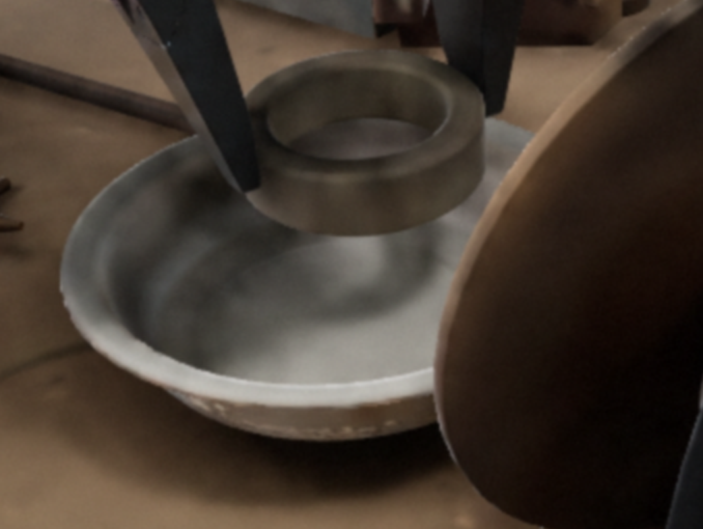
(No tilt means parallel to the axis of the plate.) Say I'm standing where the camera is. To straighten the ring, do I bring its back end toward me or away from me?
Away
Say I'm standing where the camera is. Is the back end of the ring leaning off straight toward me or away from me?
Toward
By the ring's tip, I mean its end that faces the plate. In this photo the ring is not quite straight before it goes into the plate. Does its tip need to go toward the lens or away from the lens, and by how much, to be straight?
Toward the lens, 4.0°
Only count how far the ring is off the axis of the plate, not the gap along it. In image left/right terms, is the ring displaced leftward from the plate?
No
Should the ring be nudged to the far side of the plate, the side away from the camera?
No
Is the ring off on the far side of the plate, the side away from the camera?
Yes
